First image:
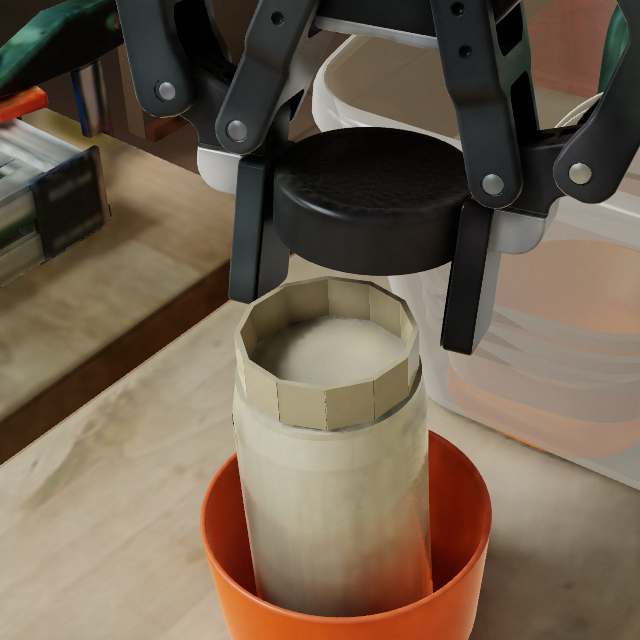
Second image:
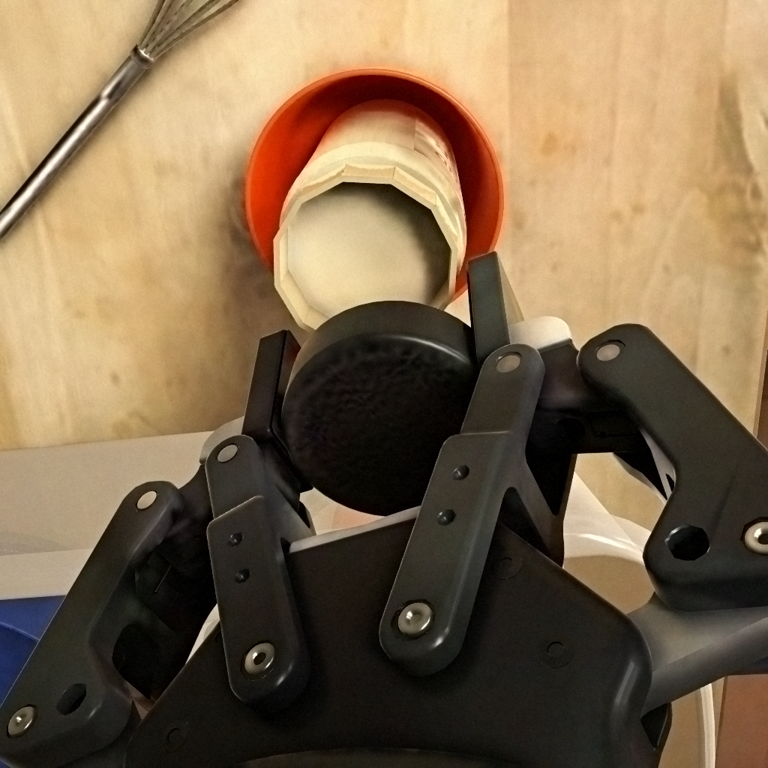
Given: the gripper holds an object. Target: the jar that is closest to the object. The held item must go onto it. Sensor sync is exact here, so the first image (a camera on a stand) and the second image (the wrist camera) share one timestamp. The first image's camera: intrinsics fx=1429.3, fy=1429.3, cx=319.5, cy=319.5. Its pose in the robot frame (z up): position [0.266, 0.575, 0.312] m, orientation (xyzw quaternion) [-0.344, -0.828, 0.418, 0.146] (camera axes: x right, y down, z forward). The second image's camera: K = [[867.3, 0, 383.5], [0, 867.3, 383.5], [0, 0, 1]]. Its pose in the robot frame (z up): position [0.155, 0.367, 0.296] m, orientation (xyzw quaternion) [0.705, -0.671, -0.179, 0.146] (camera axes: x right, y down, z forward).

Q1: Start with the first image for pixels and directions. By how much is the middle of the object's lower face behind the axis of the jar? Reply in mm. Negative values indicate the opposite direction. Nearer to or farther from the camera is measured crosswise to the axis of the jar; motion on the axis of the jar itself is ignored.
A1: 23.7
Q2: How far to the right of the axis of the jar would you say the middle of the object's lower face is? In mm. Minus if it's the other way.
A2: 12.3
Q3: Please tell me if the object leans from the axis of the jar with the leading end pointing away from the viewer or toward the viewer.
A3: Toward
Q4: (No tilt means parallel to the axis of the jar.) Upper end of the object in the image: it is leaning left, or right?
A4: right
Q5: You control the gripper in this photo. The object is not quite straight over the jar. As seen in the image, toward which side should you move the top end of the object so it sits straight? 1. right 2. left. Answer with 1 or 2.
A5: 2
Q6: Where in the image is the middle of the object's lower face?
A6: x=373, y=226
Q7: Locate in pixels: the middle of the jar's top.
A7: x=326, y=329
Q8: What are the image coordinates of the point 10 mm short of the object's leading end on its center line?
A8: x=376, y=188
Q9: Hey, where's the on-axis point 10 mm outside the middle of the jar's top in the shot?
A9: x=324, y=295
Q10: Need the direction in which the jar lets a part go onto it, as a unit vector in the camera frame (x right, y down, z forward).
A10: [0.05, 0.79, 0.61]
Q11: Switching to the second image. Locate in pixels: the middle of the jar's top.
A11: x=365, y=268
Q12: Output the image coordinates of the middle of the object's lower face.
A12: x=396, y=394
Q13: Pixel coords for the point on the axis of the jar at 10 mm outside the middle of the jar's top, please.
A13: x=361, y=283
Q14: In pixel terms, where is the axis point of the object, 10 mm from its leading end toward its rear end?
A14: x=394, y=420
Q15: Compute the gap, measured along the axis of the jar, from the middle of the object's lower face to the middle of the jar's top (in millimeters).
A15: 12.5 mm
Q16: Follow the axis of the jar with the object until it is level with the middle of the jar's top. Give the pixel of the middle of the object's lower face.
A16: x=398, y=370
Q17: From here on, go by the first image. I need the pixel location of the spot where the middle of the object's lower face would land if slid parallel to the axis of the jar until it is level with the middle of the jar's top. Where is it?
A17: x=375, y=268
